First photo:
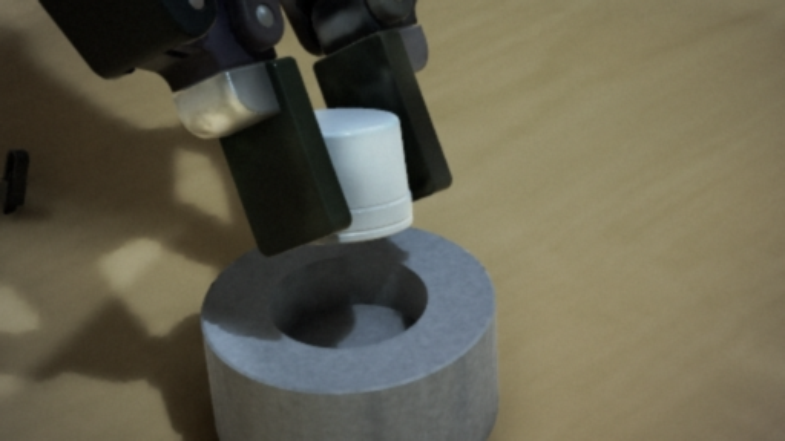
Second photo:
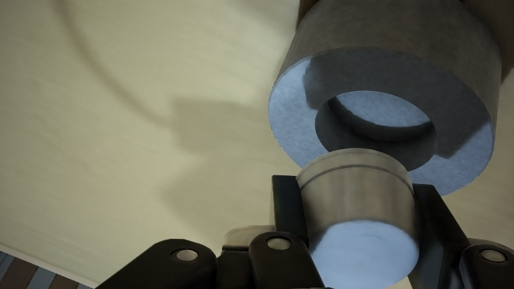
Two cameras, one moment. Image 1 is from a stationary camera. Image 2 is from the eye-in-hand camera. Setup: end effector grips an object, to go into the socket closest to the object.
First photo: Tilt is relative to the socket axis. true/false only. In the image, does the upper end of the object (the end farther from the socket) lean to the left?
false

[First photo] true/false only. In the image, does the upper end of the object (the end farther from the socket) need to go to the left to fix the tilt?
true

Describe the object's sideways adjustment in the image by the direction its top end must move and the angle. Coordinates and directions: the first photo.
Left, 2°

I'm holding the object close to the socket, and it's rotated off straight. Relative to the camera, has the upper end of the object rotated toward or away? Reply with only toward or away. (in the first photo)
away

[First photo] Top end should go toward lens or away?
toward

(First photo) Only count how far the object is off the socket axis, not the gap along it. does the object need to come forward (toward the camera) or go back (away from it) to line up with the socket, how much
back, 2.2 mm

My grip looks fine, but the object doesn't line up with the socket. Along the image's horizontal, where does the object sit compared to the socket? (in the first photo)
To the left of it.

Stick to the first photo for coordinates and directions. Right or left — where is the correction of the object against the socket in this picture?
Right
